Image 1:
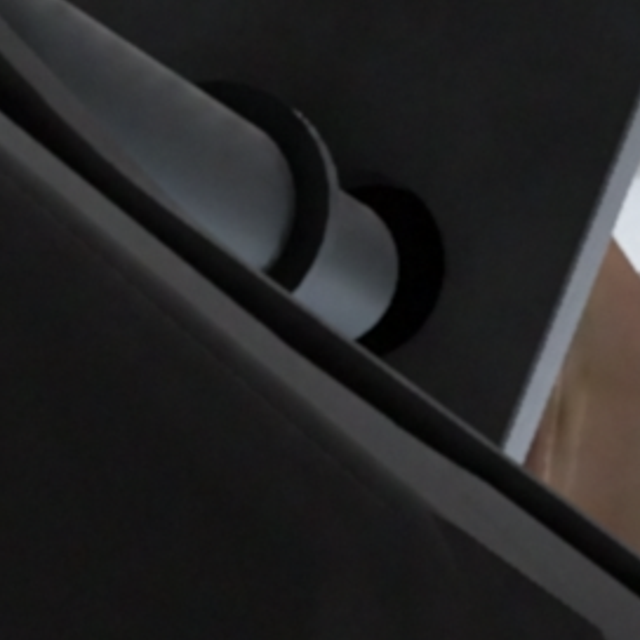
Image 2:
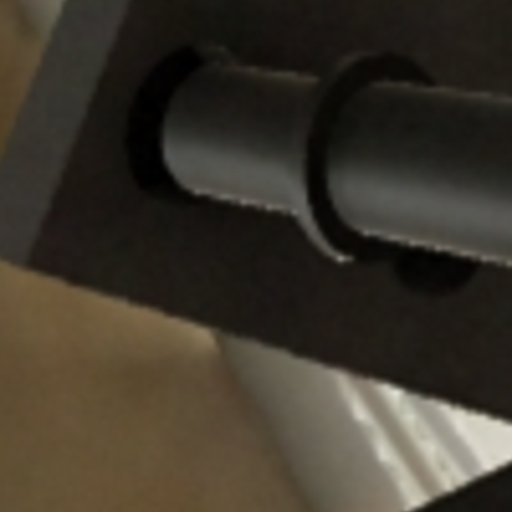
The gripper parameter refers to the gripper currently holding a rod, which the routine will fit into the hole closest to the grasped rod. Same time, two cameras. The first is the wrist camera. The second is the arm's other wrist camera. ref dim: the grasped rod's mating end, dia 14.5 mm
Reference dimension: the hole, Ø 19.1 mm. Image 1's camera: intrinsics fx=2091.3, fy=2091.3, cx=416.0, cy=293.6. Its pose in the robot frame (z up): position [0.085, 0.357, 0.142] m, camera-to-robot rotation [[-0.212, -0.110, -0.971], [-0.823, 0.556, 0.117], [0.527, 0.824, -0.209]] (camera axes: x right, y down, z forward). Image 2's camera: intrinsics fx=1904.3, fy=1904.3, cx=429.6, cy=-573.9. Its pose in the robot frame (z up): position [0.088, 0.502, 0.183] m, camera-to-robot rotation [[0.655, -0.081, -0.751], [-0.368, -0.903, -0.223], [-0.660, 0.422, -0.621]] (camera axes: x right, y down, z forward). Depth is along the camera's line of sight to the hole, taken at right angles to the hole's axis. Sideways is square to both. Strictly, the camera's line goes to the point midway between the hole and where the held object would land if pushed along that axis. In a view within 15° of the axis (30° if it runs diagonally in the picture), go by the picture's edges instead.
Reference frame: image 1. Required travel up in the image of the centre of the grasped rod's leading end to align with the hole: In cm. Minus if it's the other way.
0.16
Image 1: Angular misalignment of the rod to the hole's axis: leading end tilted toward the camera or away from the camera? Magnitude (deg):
Toward, 6°
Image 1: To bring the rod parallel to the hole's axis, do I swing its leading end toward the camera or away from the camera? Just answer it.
Away
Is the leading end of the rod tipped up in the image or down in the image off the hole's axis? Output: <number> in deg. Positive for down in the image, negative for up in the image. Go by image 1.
1
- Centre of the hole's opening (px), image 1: [348, 265]
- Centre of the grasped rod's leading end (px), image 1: [324, 271]
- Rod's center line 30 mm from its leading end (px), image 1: [202, 207]
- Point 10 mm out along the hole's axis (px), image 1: [322, 251]
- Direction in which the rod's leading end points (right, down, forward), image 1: [0.29, 0.16, 0.94]
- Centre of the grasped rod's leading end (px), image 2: [211, 128]
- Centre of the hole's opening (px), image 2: [192, 125]
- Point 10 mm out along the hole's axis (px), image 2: [240, 141]
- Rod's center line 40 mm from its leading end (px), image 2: [447, 168]
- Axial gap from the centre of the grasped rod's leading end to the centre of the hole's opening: 0.58 cm
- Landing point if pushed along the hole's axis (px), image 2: [184, 118]
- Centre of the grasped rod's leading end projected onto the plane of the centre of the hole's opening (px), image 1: [339, 278]
